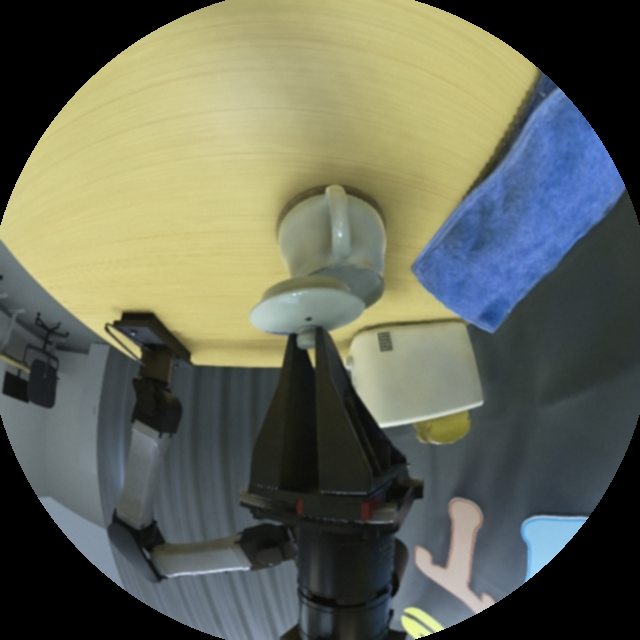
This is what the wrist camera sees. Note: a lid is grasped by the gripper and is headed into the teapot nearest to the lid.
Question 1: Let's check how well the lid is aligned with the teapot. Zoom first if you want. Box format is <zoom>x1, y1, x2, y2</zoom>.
<zoom>160, 160, 480, 480</zoom>
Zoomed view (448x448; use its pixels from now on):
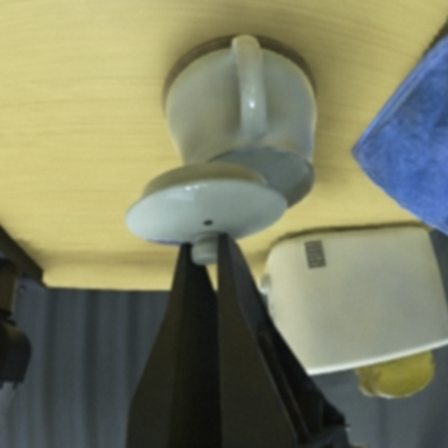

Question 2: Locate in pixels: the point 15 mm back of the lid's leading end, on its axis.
(207, 228)

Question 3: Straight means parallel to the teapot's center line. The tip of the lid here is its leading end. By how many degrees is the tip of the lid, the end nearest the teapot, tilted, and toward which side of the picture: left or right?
2° to the left

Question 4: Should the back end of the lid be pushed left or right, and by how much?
Left, 2°

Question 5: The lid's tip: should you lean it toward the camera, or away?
away

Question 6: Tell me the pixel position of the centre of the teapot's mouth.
(251, 189)

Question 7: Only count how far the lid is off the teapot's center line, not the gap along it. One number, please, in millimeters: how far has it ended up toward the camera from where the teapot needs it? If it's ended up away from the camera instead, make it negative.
+20.4 mm

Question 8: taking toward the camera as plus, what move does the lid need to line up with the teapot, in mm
-20.4 mm

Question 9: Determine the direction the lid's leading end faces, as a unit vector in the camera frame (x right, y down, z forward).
[-0.12, -0.93, 0.35]

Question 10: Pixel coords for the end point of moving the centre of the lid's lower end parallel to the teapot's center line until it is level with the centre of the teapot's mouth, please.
(202, 167)

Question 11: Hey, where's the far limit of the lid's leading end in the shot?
(209, 217)

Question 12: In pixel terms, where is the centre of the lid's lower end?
(204, 194)
